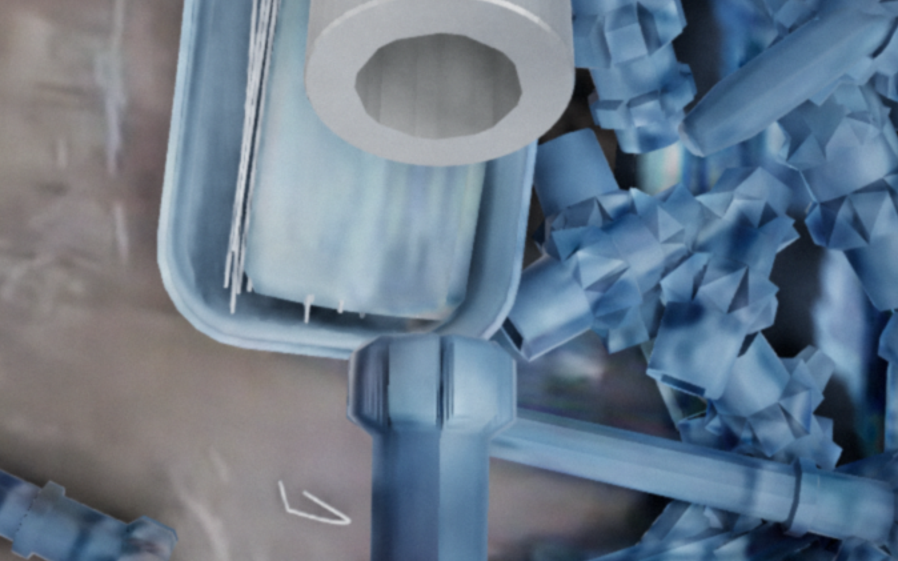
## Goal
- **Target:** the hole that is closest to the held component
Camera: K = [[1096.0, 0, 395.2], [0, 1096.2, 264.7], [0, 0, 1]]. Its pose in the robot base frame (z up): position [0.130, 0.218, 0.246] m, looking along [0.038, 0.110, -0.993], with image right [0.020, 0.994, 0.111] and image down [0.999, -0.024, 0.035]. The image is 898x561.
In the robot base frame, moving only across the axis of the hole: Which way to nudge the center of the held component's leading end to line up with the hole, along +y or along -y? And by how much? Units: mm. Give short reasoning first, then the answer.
Move right ≈ 0.0 mm, along [0.04, 0.99, 0.15]
Move to the far side ≈ 0.3 mm, along [0.53, 0.10, -0.84]
y: 0.0 × 0.99 + 0.3 × 0.1 = 0.0 mm
Answer: 0.0 mm
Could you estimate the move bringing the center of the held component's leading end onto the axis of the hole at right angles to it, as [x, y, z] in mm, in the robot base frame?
[0.2, 0.1, -0.2]
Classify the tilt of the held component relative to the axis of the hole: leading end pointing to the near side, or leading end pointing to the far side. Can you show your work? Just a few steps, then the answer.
If it were straight, the held component would be seen about 64° from end-on
It's seen about 80° from end-on
Its back end leans 80 - 64 = 16° to the far side, so its leading end points to the near side
Answer: Near side
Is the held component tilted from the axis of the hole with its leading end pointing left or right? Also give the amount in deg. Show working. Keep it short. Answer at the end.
Leading end at [433, 345]
20 mm back along its center line: [428, 536]
If it were straight, that would be at [429, 528]
The difference has a component of 0.7 px left
At about 9.92 px/mm, that's 0.7 / 9.92 = 0.1 mm
Its back end leans asin(0.1 / 20) = 0° that way
Answer: 0°
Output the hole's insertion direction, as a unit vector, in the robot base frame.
[-0.85, 0.11, -0.52]
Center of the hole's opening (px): [438, 89]
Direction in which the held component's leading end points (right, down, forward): [0.03, -0.97, 0.25]
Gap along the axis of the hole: 35.2 mm
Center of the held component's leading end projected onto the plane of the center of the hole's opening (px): [438, 88]
